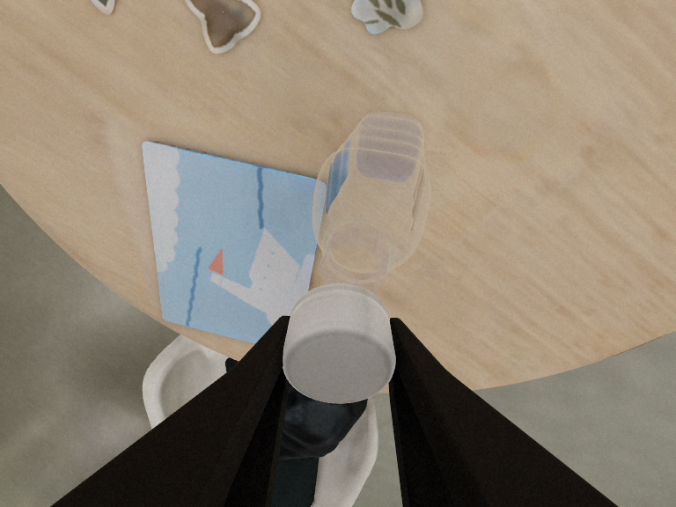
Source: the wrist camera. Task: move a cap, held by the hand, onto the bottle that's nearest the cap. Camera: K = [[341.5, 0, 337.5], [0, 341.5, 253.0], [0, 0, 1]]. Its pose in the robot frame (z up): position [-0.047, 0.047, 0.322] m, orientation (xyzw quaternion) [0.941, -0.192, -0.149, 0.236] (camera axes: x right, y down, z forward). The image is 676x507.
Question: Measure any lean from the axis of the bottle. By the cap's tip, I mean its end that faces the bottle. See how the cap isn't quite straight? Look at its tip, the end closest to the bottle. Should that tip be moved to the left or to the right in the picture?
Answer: Right

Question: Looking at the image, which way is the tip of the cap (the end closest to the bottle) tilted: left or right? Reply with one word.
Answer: left

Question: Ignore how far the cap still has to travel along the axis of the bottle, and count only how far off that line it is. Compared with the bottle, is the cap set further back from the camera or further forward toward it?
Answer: Further back

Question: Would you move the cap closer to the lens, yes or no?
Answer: Yes

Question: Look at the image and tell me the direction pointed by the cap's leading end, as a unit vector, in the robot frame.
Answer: [-0.15, 0.08, -0.99]

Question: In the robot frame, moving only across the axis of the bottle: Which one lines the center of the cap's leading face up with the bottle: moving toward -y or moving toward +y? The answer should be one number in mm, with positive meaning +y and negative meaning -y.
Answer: 1.9

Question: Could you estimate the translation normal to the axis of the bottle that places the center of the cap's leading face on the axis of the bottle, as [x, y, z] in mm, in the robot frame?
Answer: [0.9, 1.9, 0.0]

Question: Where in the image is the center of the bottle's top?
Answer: [351, 272]

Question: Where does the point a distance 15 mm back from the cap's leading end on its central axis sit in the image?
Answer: [338, 352]

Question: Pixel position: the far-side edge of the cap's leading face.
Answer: [330, 351]

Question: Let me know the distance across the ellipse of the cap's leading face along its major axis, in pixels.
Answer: 94

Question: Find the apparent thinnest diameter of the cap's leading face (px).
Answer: 71

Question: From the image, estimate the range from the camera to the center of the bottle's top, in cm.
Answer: 13.4 cm

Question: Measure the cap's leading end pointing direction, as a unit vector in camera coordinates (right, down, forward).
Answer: [0.02, -0.51, 0.86]

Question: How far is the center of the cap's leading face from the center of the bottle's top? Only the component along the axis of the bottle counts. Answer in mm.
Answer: 24.9 mm

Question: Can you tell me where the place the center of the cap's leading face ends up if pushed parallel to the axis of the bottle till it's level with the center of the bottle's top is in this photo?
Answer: [351, 276]

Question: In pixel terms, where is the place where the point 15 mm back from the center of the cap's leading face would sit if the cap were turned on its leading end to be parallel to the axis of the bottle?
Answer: [330, 352]

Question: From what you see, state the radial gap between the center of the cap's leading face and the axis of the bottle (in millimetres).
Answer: 2.1
